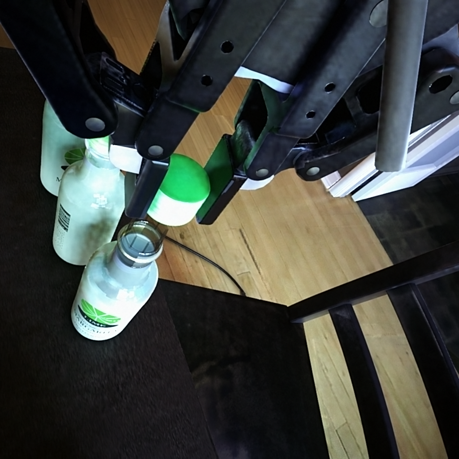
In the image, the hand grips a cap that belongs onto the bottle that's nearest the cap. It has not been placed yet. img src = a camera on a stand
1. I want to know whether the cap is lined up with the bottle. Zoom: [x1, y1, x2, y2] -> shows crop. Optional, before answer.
[100, 150, 230, 280]
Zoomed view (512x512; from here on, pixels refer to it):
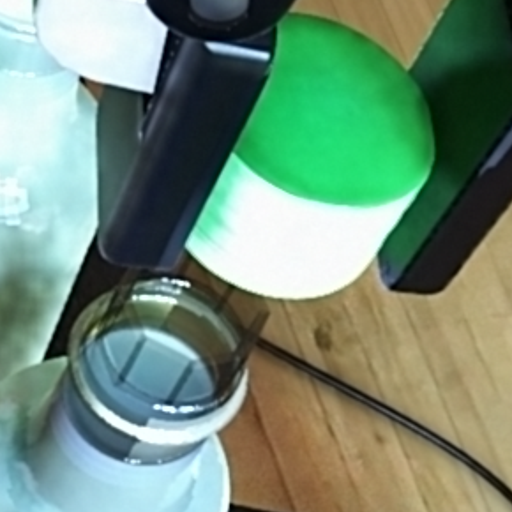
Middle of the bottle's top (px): x=195, y=300
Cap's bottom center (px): x=271, y=200
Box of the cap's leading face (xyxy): [157, 108, 378, 299]
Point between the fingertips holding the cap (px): x=272, y=203
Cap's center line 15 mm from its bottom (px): x=316, y=121
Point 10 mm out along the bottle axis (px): x=216, y=262
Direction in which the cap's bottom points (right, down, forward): [-0.45, 0.49, 0.75]
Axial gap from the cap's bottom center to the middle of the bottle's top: 32 mm
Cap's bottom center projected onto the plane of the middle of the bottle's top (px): x=195, y=332
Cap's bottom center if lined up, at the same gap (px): x=270, y=166

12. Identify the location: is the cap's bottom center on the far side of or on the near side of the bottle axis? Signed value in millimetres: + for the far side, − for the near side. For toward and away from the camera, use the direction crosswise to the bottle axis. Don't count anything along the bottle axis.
-4

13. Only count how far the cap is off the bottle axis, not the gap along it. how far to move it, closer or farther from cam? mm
farther, 4 mm

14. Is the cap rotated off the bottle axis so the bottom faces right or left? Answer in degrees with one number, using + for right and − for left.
0
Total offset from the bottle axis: 5 mm
